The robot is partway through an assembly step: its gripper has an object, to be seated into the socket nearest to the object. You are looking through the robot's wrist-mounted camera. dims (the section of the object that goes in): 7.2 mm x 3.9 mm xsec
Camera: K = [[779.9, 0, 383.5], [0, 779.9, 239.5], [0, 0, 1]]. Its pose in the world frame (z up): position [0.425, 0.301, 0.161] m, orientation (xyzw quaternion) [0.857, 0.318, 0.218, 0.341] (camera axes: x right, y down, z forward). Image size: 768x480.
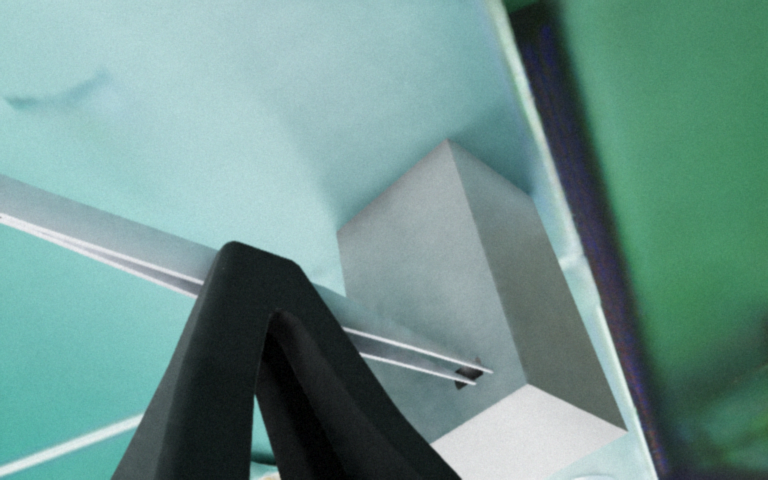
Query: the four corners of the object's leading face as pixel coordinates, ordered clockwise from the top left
(472, 382), (493, 368), (494, 372), (473, 385)
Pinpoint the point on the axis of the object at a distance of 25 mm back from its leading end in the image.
(396, 344)
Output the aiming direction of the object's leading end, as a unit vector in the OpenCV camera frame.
[0.74, 0.35, 0.57]
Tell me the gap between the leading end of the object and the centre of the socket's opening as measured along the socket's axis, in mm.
2.9
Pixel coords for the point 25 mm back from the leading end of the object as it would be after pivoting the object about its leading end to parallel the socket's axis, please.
(402, 339)
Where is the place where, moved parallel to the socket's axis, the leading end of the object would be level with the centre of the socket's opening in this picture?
(492, 381)
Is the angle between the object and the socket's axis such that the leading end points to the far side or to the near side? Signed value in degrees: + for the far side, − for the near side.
-2
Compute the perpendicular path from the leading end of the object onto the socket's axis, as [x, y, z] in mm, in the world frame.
[0.0, -5.3, -5.1]
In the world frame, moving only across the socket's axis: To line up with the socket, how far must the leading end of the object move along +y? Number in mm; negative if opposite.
-5.3
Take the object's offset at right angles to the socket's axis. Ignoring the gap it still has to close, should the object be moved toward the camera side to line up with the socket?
No
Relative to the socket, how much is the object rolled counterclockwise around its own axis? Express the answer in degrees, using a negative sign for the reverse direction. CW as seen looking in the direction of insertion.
-2
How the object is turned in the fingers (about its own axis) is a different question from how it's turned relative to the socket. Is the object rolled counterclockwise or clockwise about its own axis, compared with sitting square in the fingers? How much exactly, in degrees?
1° clockwise
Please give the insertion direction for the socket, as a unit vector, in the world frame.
[1.00, 0.00, 0.00]
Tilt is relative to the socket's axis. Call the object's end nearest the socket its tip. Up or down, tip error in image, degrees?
Up 3°
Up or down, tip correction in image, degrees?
Down 3°
